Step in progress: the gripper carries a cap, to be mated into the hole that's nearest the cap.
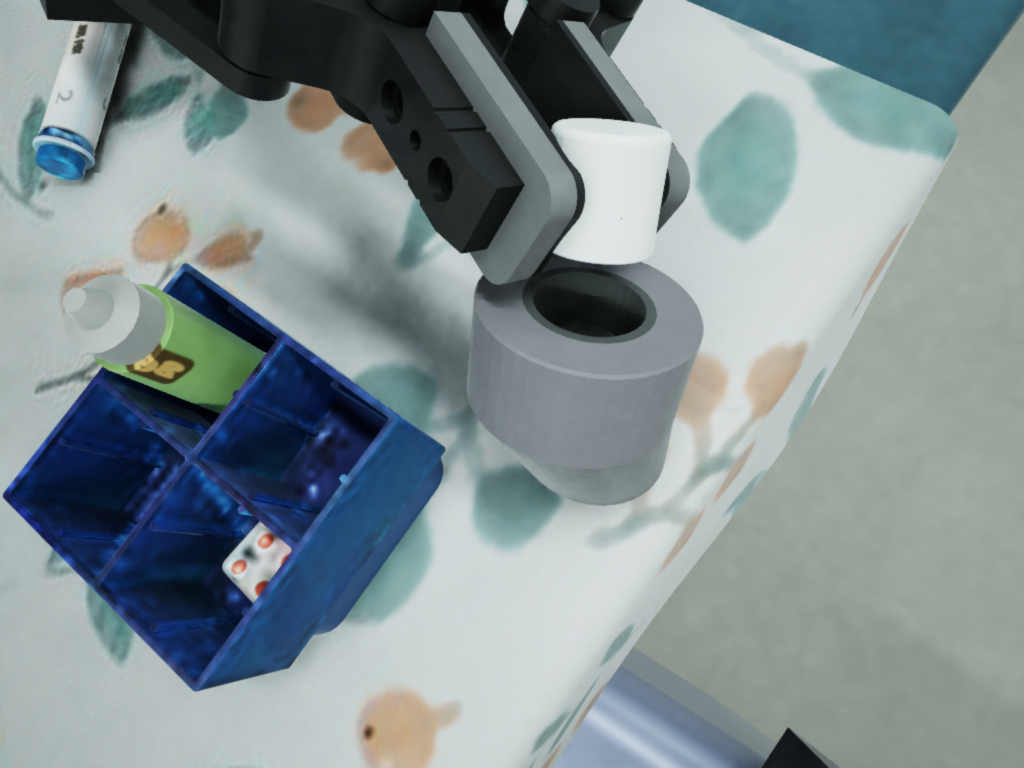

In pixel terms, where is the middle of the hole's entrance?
(589, 302)

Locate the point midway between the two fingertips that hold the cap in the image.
(574, 202)

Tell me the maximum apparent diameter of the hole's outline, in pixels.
115 px

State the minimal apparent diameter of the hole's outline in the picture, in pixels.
62 px

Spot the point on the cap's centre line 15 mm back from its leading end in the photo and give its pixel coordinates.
(609, 149)

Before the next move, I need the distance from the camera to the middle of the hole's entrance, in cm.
12.1 cm

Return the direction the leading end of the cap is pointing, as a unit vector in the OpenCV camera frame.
[-0.07, 0.88, 0.47]

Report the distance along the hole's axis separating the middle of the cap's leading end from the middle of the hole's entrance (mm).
11.4 mm

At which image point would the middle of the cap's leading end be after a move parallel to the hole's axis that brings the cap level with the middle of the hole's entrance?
(584, 306)

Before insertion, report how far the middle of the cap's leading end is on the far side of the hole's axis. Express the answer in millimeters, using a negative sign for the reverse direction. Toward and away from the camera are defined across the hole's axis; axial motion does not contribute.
-1.6

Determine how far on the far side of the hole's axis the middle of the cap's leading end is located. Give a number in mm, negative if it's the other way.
-1.6

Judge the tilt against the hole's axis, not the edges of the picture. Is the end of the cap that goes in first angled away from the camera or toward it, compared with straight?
toward
